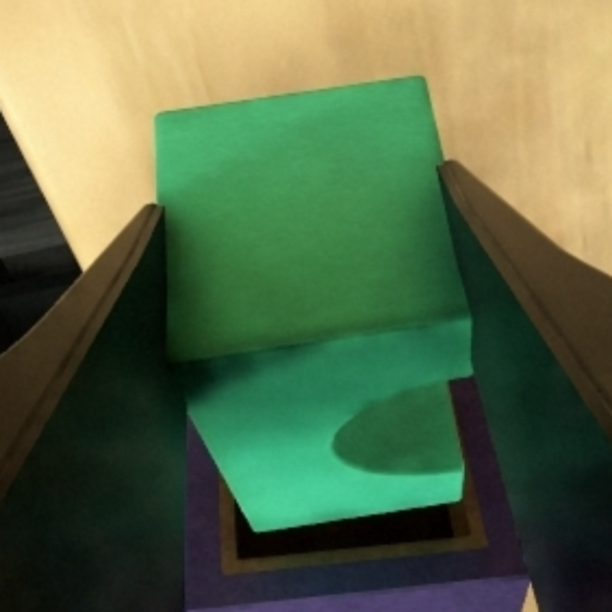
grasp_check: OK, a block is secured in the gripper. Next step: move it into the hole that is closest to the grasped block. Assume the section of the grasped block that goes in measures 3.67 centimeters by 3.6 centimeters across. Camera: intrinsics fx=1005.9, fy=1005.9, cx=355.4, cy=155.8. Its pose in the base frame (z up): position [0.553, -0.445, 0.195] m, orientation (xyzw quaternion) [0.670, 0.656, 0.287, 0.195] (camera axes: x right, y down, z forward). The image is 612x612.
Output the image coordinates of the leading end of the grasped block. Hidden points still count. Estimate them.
[344, 418]
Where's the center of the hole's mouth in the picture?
[341, 447]
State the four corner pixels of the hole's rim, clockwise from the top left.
[228, 369], [429, 354], [471, 536], [235, 560]
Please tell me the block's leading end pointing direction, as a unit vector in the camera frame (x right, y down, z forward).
[0.06, 0.56, 0.82]
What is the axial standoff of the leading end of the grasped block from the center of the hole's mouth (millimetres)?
9.5
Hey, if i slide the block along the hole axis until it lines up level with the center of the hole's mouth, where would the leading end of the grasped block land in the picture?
[343, 448]
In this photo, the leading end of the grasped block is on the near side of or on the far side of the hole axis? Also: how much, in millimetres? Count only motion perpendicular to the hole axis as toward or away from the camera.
0.2 mm to the near side
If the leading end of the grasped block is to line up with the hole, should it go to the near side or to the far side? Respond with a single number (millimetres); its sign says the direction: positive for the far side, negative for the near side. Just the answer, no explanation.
0.2
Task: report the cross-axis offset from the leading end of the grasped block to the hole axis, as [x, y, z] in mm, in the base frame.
[0.0, -0.3, -0.2]
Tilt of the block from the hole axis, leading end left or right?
right
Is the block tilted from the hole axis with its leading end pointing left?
no
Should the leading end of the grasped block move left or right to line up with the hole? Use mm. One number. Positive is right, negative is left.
-0.3
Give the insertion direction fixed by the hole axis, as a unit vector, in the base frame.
[1.00, -0.01, 0.00]
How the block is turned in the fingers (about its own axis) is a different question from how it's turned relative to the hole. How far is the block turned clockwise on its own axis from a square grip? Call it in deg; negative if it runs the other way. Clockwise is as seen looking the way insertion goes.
0
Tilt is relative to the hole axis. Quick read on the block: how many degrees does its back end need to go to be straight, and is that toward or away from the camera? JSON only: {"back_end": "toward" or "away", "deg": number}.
{"back_end": "away", "deg": 16}
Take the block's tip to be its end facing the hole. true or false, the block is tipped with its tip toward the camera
false
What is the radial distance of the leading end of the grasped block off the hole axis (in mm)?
0.4
